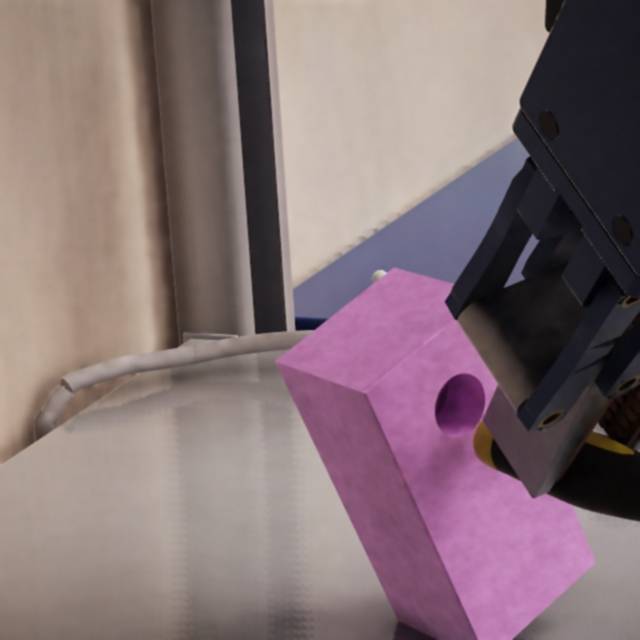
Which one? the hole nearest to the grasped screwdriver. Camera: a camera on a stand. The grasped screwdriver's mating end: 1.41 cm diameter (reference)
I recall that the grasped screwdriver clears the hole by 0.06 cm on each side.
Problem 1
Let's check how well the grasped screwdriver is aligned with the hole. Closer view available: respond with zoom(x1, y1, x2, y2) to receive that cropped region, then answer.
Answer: zoom(340, 230, 640, 530)
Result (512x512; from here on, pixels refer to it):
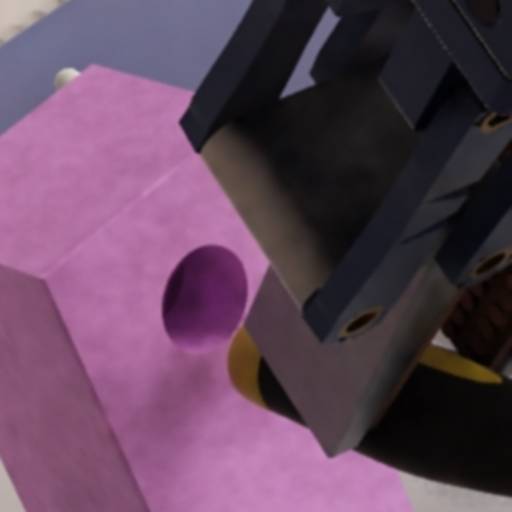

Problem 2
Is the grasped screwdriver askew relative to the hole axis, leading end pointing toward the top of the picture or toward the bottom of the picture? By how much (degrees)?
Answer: Down, 1°

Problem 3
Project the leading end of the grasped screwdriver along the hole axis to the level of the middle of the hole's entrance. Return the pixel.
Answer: (223, 342)

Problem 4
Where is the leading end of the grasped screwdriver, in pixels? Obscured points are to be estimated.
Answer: (250, 352)

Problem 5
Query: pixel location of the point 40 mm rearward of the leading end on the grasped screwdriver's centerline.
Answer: (454, 421)

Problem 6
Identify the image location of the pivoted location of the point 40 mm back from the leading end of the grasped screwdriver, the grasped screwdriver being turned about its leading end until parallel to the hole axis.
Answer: (452, 424)

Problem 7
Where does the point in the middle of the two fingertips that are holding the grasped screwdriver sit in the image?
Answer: (387, 336)

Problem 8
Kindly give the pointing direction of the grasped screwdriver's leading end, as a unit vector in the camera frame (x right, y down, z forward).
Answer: [-0.60, -0.18, 0.78]

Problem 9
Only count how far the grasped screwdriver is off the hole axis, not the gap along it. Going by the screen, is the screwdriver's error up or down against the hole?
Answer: The error is down on the screen.

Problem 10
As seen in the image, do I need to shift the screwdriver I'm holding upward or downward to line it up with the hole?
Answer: upward

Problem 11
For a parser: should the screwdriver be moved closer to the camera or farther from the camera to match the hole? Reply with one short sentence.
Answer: It should be moved closer to the camera.

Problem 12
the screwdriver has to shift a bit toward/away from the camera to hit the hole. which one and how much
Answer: toward, 5.8 mm

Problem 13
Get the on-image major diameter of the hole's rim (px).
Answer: 112 px

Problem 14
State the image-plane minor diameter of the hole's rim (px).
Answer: 82 px

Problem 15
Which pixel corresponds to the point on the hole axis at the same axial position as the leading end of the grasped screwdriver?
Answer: (232, 308)

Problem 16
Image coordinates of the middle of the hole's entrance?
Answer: (205, 299)

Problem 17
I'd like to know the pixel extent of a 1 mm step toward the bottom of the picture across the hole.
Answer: 7.3

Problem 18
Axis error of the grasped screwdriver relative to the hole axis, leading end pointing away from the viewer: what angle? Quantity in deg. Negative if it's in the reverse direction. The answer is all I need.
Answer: 0

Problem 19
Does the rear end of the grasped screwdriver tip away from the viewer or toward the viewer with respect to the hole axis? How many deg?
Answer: 0°

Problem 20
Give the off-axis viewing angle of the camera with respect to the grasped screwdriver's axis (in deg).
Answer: 44°
